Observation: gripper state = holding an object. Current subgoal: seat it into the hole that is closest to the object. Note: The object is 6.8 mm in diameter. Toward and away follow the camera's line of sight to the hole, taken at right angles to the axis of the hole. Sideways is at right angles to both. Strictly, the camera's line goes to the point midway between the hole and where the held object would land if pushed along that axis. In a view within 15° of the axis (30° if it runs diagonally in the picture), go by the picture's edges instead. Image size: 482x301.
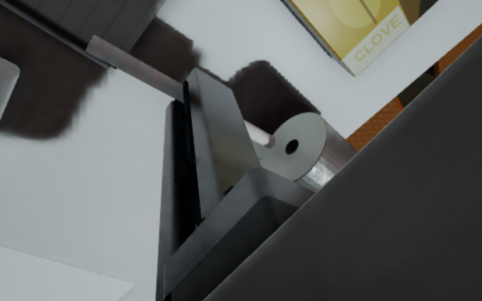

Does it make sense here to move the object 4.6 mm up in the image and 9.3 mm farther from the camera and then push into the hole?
No. That move goes the wrong way. Tilt the object's tail end 6° up in the image, pivoting on its leading end. Move the object 4.6 mm up in the image and 9.3 mm closer to the camera. Then guide it straight in.
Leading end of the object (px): (271, 142)
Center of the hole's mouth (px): (291, 146)
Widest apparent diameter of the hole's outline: 17 px
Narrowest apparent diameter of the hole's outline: 10 px
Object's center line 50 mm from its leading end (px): (185, 95)
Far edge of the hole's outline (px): (287, 143)
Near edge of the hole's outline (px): (296, 150)
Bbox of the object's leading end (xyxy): [267, 136, 276, 148]
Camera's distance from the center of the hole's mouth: 14.9 cm
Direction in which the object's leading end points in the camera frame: [0.73, 0.39, 0.55]
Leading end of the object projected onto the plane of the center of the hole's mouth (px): (278, 147)
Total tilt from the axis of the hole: 7°
